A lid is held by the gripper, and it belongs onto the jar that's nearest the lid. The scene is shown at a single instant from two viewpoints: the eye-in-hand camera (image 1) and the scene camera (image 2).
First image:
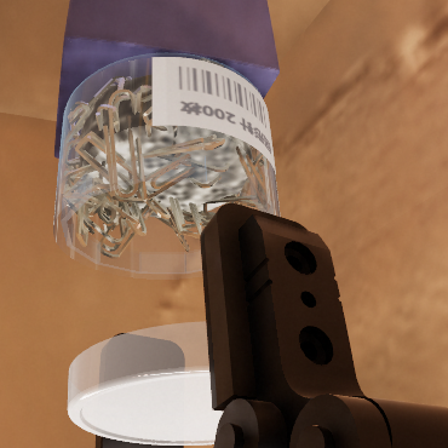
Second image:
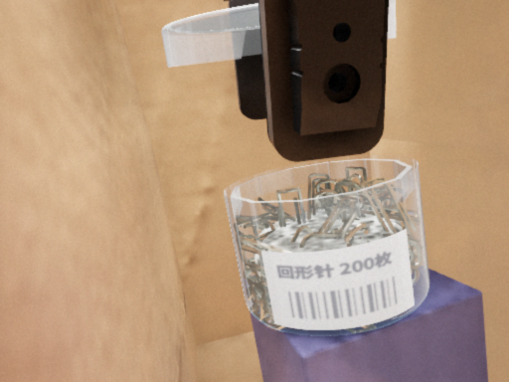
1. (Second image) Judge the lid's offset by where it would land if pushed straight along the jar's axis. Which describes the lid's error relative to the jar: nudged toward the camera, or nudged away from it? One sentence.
It's nudged toward the camera.
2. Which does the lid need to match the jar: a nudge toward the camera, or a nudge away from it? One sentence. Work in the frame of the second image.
It needs a nudge away from the camera.
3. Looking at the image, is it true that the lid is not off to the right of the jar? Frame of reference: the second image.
Yes
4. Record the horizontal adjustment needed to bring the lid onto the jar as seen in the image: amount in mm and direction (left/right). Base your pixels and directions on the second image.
5 mm right
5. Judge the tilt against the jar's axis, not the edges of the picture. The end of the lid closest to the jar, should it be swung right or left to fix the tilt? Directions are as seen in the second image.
It should be swung right.
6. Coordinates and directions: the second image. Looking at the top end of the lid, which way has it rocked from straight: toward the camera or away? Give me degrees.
Toward the camera, 6°
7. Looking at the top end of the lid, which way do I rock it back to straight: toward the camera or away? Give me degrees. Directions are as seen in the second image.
Away from the camera, 6°
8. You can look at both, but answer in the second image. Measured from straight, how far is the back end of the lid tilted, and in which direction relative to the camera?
6°, toward the camera
